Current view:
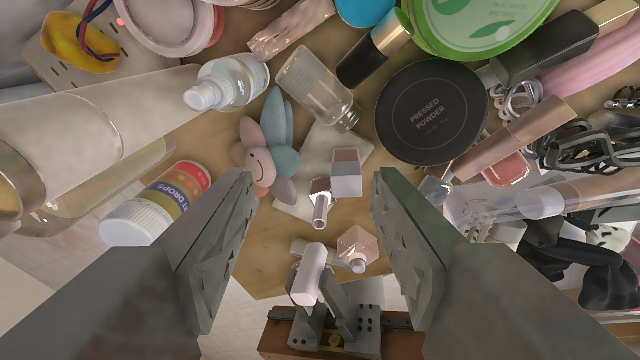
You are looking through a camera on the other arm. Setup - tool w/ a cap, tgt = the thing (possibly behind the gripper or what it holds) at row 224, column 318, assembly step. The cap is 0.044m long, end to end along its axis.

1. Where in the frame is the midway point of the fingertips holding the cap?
[307, 278]

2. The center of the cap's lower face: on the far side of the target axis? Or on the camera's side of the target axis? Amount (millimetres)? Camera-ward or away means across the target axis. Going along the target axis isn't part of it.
5 mm to the camera's side

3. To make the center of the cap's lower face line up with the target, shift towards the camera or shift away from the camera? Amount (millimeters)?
5 mm away

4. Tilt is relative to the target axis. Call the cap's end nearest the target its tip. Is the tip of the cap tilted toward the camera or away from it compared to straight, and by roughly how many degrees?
Toward the camera, 4°

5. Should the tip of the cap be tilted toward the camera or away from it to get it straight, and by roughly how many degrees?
Away from the camera, 4°

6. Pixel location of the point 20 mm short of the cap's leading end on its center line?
[311, 269]

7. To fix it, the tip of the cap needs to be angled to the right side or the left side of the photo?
It needs to be angled to the left side.

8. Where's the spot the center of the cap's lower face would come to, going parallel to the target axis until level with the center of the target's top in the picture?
[320, 220]

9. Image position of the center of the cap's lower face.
[317, 248]

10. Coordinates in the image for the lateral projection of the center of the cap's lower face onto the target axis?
[315, 253]
